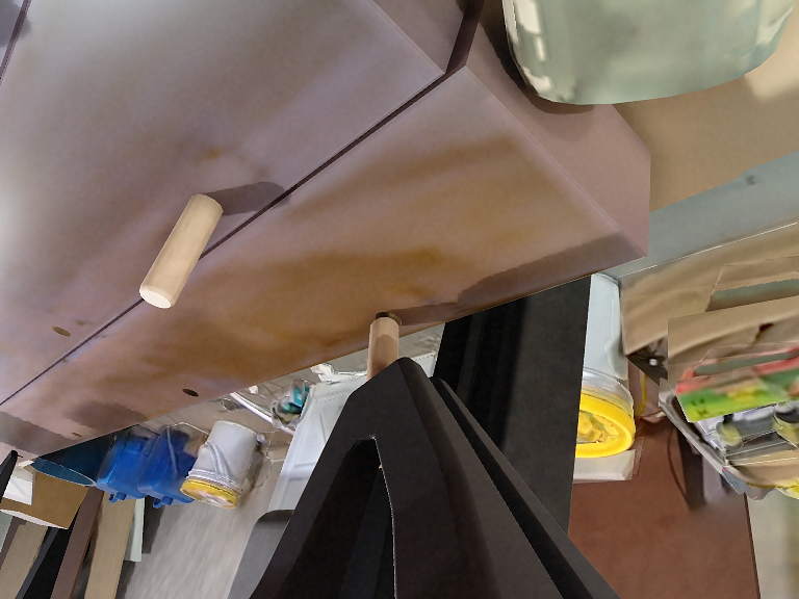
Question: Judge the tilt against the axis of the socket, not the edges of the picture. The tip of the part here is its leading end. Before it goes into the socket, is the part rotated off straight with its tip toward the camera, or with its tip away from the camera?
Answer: It's rotated with its tip away from the camera.

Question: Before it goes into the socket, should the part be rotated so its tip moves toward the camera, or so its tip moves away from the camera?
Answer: It should be rotated so its tip moves toward the camera.

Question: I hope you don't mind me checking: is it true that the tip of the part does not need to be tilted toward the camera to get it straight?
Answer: No

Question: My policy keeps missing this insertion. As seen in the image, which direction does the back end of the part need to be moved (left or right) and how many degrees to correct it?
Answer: Left, 10 degrees
